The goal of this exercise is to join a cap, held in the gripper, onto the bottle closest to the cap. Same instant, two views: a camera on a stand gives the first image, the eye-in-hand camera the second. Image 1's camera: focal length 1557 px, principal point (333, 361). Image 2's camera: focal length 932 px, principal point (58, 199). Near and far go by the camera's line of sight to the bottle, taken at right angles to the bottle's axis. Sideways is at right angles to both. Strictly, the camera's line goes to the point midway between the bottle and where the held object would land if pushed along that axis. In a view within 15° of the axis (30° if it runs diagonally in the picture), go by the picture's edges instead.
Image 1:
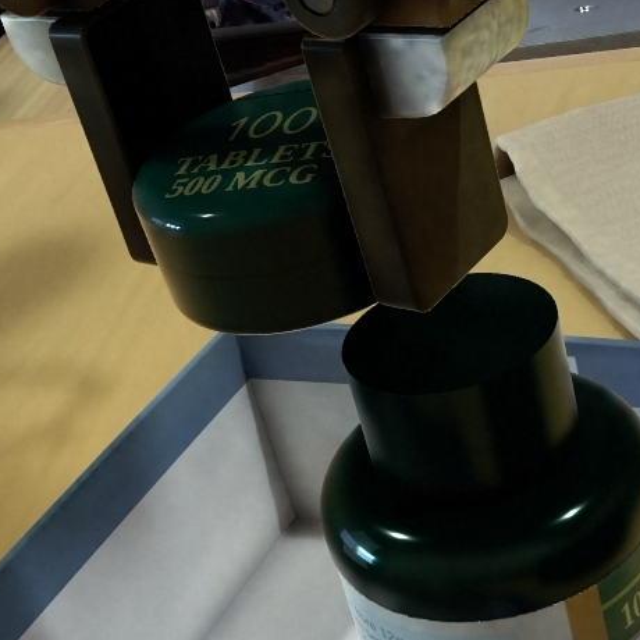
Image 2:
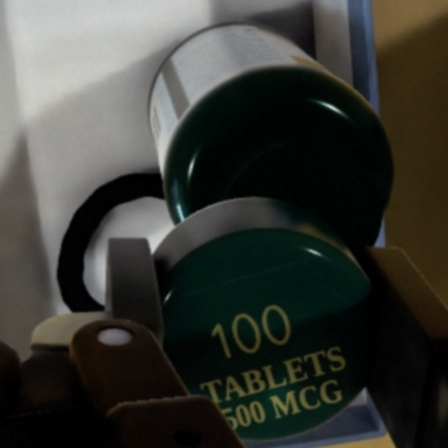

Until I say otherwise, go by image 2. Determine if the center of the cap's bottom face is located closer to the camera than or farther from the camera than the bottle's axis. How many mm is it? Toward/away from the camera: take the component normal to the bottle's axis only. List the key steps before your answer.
Image 2: leading end at (248, 297), bottle at (302, 219)
Image 1: leading end at (310, 254), bottle at (448, 330)
Let g be the gap along the axis, d the offset away from image 2's camera, and s the offset to the right in image 2
s ≈ -15.4 mm
In image 2 it looks 7.4 mm out along the axis: 0.39 g + 0.92 d + 0.1 s = 7.4
In image 1 it looks 14.5 mm out along the axis: 0.86 g - 0.5 d - 0.11 s = 14.5
Solving: g = 16.5 mm, d = 2.7 mm
Final answer: 2.7 mm farther
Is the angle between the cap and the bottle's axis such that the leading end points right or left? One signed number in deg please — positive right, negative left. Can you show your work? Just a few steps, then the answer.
Leading end at (248, 297)
10 mm back along its center line: (256, 322)
If it were straight, that would be at (256, 321)
The difference has a component of 1.3 px left
At about 5.82 px/mm, that's 1.3 / 5.82 = 0.2 mm
Its tail end leans asin(0.2 / 10) = 1° that way, so its leading end points right
Final answer: 1
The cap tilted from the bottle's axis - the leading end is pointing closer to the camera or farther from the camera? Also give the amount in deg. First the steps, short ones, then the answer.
If it were straight, the cap would be seen about 26° from end-on
It's seen about 27° from end-on
Its tail end leans 27 - 26 = 1° farther from the camera, so its leading end points closer to the camera
Final answer: 1° closer
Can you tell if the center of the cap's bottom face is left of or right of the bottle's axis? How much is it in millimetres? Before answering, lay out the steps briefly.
Leading end at (248, 297), bottle at (302, 219)
Gap along the axis ≈ 16.4 mm
Pushed straight on, it lands at (235, 263)
Its miss has a component of 79.2 px left
Scale that way ≈ 5.13 px/mm
Offset = 79.2 / 5.13 = 15.4 mm
Final answer: 15.4 mm left
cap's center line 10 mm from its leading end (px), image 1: (290, 191)
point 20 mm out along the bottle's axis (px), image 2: (325, 256)
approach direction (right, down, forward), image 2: [0.04, -0.31, 0.95]
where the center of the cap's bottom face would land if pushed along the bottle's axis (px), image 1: (339, 354)
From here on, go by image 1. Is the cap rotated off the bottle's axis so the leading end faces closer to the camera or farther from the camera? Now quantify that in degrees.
1° farther
